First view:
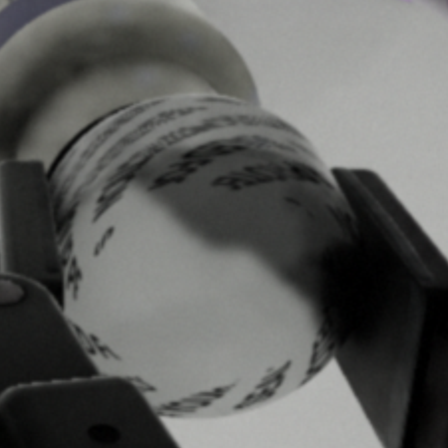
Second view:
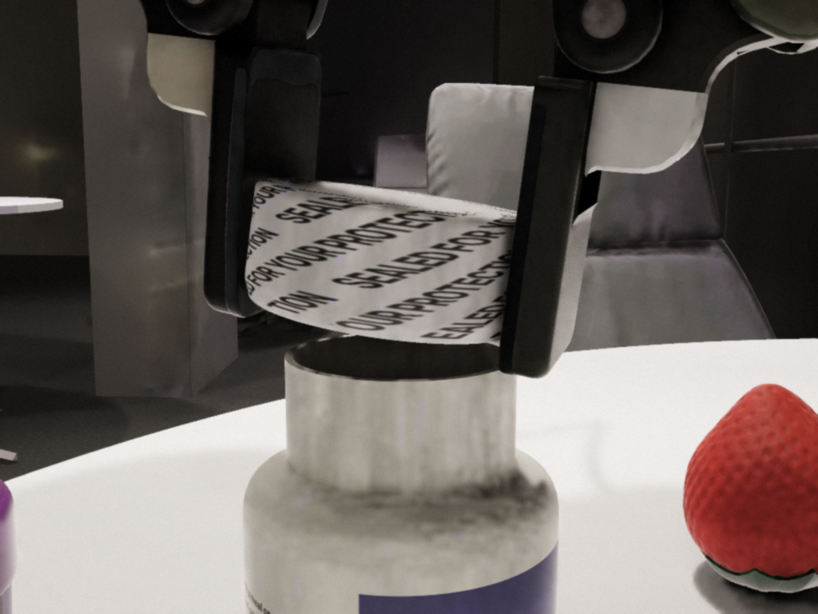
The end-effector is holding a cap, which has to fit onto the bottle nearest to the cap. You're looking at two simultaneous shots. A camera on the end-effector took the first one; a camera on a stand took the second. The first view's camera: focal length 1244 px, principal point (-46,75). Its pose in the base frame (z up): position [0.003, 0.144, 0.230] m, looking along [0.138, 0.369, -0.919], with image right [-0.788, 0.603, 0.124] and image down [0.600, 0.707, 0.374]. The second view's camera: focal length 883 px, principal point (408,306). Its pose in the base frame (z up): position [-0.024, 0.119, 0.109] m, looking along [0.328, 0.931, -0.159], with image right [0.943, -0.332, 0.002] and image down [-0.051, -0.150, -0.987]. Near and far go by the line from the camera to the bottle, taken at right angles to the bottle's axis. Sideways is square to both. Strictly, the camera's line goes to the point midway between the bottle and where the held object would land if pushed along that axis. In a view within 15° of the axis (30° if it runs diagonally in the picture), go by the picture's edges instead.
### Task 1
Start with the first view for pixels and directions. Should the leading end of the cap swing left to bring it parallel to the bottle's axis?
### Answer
Yes
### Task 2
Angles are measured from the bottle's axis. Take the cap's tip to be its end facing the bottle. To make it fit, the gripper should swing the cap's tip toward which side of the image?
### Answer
Left
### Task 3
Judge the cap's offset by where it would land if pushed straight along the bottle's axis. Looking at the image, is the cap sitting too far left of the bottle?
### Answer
No
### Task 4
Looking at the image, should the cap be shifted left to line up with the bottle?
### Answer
Yes
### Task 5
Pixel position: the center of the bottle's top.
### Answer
(154,210)
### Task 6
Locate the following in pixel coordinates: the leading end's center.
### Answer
(184,223)
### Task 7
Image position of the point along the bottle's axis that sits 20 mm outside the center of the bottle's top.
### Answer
(198,286)
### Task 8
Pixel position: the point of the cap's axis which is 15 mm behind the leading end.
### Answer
(203,285)
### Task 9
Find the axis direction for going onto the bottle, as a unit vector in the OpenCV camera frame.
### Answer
[-0.12, -0.37, 0.92]
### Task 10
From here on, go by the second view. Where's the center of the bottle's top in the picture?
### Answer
(401,353)
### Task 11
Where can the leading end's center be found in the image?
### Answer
(383,310)
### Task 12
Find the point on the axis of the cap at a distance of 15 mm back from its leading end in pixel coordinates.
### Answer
(397,205)
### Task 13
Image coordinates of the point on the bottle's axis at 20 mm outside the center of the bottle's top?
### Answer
(401,214)
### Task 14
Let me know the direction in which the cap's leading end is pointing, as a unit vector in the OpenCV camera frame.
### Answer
[-0.14, 0.97, 0.18]
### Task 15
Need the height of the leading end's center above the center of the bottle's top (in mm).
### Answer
6.5 mm
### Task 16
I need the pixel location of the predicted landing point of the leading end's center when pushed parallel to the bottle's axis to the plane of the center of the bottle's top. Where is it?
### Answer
(383,354)
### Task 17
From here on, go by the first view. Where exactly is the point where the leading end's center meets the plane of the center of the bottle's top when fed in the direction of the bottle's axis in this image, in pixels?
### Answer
(170,200)
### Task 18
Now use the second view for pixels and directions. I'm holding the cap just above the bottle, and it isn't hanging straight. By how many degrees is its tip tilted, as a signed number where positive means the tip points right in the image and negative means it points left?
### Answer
-8°
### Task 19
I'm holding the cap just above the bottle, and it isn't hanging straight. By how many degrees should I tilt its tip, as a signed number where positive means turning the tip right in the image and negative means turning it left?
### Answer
8°
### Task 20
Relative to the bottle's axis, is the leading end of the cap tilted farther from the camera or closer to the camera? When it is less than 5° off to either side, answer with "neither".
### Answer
neither
